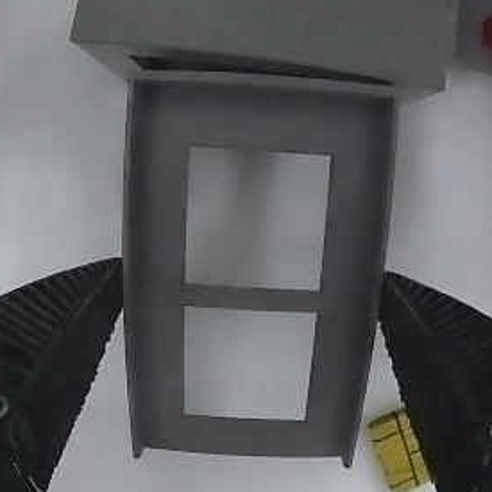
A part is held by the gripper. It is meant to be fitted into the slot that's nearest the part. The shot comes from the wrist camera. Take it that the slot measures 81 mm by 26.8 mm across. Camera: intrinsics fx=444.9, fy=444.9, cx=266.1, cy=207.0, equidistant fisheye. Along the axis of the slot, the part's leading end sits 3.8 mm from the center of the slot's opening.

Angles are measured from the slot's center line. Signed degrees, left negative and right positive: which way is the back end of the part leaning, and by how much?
+4°
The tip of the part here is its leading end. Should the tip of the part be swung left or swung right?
It should be swung right.
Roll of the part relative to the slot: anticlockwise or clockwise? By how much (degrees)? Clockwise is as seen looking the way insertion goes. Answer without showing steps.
Anticlockwise, 1°
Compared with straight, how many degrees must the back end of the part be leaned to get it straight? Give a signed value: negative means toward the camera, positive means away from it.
-4°
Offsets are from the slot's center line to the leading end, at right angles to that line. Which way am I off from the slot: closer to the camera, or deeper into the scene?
Closer to the camera.
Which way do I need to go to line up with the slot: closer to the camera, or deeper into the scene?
Deeper into the scene.
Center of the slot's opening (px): (254, 77)
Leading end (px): (264, 80)
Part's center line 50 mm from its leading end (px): (254, 241)
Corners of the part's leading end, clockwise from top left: (127, 69), (402, 87), (379, 96), (147, 81)
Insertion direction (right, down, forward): [0.13, -0.99, -0.07]
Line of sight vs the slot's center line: 77°
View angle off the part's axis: 82°
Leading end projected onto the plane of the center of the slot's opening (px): (266, 69)
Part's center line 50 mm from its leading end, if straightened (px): (243, 242)
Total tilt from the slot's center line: 5°
